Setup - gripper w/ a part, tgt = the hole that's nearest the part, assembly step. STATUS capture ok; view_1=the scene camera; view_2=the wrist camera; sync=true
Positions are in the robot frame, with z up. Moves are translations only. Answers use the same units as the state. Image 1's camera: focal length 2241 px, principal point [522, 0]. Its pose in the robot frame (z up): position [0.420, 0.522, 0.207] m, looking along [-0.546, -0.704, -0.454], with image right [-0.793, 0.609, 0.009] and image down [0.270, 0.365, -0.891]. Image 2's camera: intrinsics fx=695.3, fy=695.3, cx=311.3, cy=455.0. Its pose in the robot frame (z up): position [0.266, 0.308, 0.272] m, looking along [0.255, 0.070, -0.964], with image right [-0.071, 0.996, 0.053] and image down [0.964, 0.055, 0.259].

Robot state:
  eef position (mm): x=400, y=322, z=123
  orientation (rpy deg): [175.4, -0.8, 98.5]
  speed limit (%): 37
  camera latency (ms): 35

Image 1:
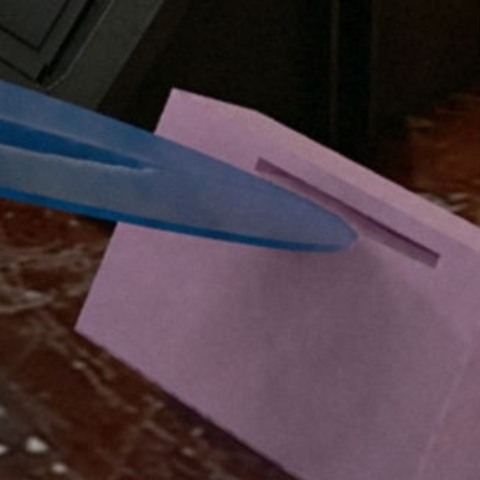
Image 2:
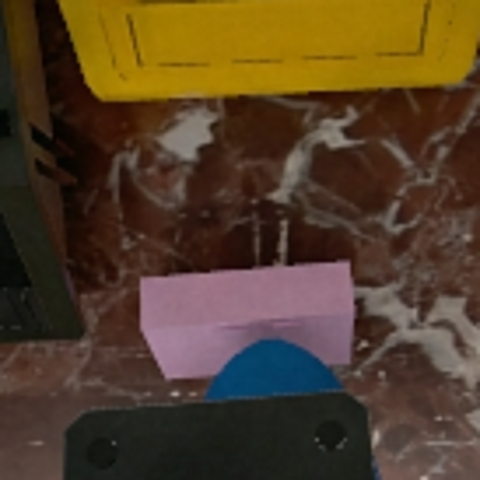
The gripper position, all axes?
x=400, y=322, z=123

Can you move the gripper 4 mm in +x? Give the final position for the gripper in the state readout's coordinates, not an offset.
x=404, y=322, z=123

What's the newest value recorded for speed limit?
37%
